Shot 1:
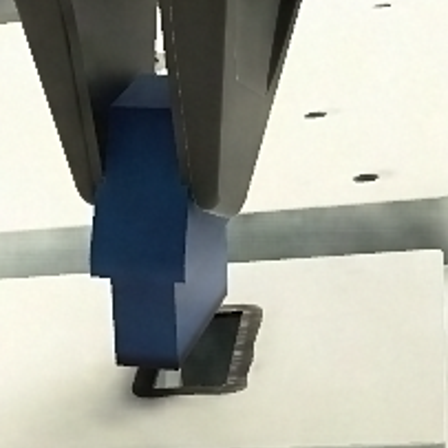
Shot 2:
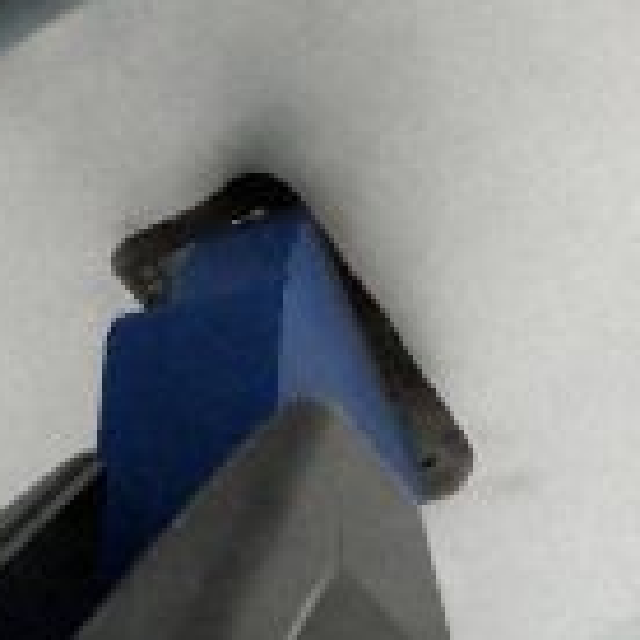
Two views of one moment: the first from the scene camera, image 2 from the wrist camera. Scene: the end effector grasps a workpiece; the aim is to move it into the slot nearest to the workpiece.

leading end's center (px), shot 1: (173, 328)
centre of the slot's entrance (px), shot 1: (199, 348)
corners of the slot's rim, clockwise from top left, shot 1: (173, 315), (243, 310), (226, 385), (150, 388)
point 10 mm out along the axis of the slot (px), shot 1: (190, 258)
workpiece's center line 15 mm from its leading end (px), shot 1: (167, 192)
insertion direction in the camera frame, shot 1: [0.17, 0.87, 0.46]
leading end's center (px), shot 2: (314, 359)
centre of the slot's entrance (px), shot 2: (298, 364)
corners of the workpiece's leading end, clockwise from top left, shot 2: (196, 233), (307, 202), (426, 479), (320, 503)
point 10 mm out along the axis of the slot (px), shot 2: (279, 468)
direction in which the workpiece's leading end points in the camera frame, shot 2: [0.17, -0.53, 0.83]
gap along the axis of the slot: 3.0 mm
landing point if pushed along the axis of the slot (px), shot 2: (319, 330)
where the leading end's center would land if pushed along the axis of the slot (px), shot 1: (176, 354)
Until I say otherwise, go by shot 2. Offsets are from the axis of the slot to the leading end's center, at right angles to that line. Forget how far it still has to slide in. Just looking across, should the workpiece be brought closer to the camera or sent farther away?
farther away
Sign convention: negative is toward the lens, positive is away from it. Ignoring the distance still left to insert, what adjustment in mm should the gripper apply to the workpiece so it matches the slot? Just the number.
2.5
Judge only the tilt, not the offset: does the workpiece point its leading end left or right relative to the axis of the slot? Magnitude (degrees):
4.5° right
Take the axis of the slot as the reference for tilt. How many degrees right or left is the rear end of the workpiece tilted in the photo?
4.5° left.
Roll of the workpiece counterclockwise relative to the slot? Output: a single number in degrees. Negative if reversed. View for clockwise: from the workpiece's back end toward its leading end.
-10.4
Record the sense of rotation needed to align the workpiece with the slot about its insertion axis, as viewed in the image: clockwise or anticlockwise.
anticlockwise
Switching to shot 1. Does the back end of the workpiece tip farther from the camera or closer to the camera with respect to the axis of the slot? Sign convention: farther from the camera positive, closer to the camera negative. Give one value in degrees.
-3.4
